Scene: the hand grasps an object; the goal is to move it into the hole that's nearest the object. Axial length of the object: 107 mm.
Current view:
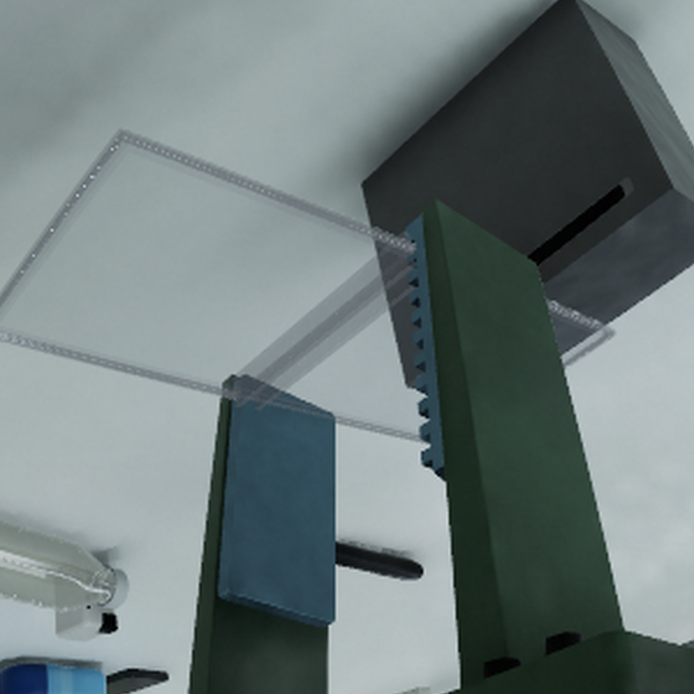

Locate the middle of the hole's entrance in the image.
(536, 257)

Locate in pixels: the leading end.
(523, 393)

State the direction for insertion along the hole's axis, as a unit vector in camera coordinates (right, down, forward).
[0.77, 0.27, 0.58]

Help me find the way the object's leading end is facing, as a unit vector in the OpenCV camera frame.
[0.76, 0.26, 0.60]

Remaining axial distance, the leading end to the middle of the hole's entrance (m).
0.0062 m

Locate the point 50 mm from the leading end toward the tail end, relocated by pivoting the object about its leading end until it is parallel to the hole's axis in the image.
(339, 339)

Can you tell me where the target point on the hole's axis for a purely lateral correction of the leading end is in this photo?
(519, 249)

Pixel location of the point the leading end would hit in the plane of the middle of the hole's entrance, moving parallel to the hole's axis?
(541, 399)

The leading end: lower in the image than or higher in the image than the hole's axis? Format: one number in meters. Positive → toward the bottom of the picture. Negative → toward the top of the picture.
+0.0288

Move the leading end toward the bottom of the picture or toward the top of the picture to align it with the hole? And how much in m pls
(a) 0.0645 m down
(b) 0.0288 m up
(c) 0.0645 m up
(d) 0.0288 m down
b

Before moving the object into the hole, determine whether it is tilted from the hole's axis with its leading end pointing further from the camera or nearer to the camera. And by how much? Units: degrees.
Further, 1°

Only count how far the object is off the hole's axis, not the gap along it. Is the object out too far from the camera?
No

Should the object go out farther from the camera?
Yes
